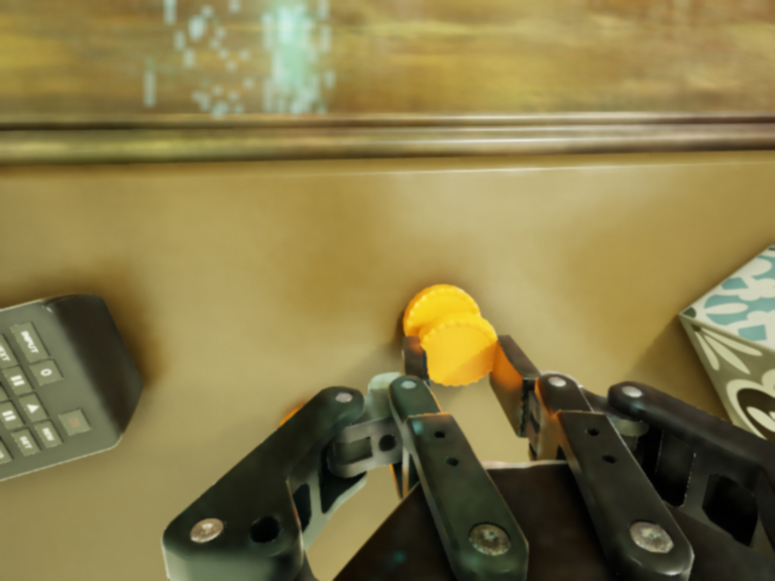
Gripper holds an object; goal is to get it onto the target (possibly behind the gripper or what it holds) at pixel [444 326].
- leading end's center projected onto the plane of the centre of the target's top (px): (448,336)
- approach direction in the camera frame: [-0.17, -0.27, 0.95]
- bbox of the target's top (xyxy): [407, 288, 481, 361]
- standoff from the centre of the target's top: 8.6 mm
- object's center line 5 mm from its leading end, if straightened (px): (459,349)
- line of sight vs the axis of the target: 27 degrees
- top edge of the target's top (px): (445,288)
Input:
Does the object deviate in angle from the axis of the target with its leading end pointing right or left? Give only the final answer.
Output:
right
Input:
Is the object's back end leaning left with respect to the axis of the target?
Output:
yes
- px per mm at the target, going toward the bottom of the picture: 2.3
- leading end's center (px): (455,344)
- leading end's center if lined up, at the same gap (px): (450,333)
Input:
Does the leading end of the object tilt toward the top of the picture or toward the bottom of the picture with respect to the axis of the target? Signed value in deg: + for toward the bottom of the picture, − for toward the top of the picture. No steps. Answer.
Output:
-15
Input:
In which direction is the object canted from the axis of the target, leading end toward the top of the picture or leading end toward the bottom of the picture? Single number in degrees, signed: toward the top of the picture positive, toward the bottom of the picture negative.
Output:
+15
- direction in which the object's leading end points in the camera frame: [-0.01, -0.51, 0.86]
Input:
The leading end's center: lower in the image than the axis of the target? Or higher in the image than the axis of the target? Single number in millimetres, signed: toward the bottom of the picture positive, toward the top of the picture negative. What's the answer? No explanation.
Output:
+4.8
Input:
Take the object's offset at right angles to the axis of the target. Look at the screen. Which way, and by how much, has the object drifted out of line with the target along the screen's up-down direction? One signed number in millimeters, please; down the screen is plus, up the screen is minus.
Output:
+4.8 mm
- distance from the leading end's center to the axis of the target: 5.2 mm
